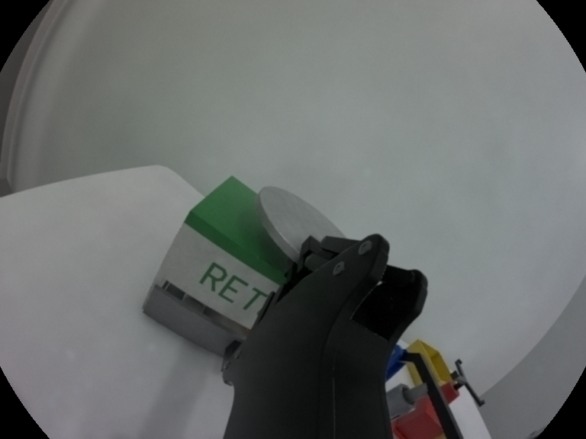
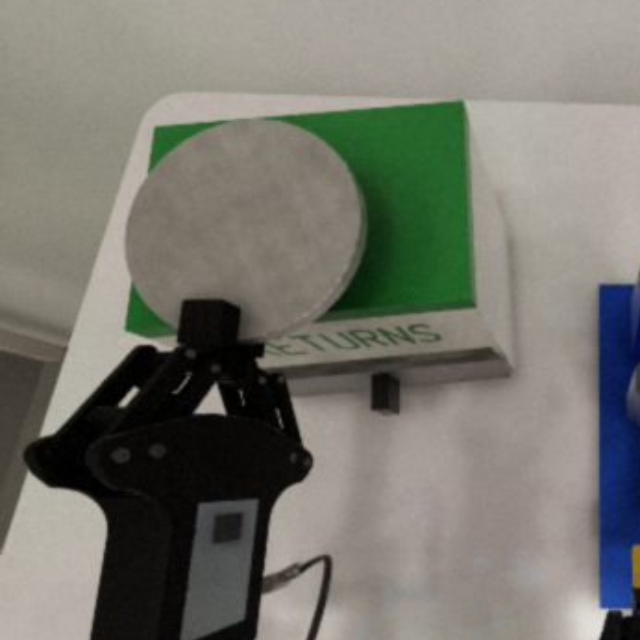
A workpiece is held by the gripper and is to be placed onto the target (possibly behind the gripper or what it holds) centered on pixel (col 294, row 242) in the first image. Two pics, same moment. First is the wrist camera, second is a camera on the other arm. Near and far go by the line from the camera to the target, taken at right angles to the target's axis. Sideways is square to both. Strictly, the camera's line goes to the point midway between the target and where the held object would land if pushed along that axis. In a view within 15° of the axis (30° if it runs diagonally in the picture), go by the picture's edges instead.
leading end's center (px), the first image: (313, 237)
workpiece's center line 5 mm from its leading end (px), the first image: (317, 232)
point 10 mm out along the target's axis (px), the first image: (301, 235)
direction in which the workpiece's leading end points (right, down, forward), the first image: [-0.61, 0.72, 0.33]
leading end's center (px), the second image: (253, 233)
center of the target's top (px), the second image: (304, 207)
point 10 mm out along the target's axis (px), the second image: (290, 193)
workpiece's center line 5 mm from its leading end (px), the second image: (243, 226)
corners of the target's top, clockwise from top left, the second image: (153, 125), (463, 99), (471, 299), (122, 331)
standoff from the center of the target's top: 24 mm
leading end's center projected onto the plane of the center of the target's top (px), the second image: (293, 265)
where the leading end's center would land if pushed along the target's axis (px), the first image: (293, 259)

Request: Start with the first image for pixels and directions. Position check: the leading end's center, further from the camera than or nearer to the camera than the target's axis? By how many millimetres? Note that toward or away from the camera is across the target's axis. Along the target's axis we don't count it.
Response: 33 mm nearer

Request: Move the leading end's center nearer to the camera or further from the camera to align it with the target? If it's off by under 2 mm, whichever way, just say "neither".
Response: further

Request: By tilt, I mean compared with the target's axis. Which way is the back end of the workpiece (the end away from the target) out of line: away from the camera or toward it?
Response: Toward it
